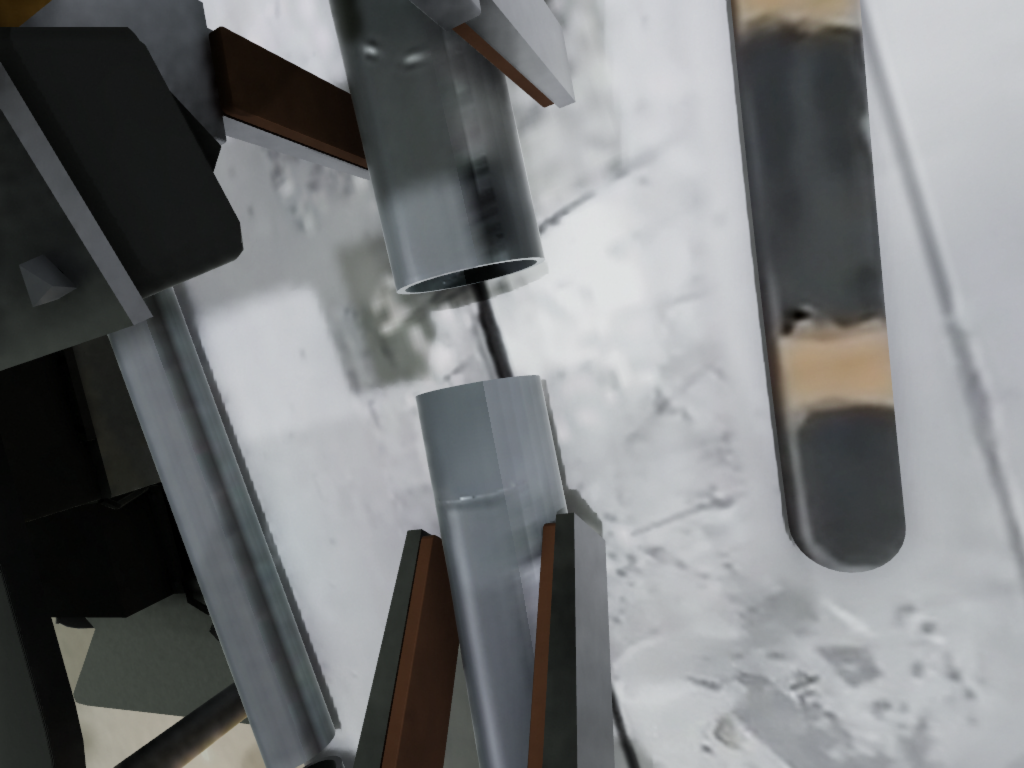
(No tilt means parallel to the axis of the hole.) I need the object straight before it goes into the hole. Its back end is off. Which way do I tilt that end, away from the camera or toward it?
Away from the camera.

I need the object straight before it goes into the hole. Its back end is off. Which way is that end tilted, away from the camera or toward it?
Toward the camera.

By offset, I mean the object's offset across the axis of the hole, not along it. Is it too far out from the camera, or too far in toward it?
Too far in toward the camera, 4 mm.

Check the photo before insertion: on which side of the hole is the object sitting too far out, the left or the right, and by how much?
The left, 4 mm

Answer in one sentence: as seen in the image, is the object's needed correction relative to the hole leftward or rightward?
Its needed correction is rightward.

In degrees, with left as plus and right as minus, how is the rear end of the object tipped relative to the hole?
+4°

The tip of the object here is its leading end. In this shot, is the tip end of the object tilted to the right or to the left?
It's tilted to the right.
